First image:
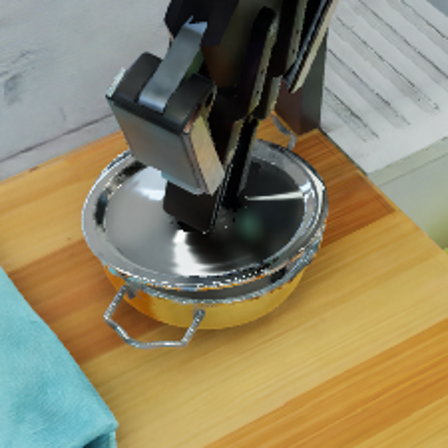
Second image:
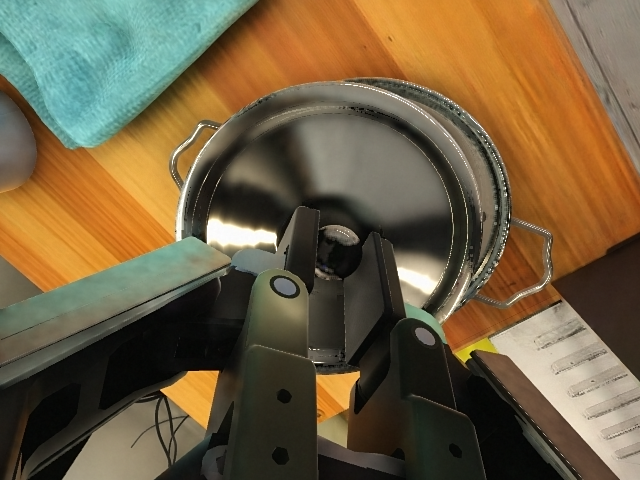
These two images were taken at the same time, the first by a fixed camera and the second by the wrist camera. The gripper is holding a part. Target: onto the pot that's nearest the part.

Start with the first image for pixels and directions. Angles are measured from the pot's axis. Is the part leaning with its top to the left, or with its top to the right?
Top to the left
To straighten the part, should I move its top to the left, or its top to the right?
Top to the right
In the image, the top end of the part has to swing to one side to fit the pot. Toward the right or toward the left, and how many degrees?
Toward the right, 7°
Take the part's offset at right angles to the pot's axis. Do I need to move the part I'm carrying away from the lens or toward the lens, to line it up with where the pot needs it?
I need to move it away from the lens.
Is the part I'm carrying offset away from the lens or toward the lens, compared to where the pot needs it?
It's offset toward the lens.
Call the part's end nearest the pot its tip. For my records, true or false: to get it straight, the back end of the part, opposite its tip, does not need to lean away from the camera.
True
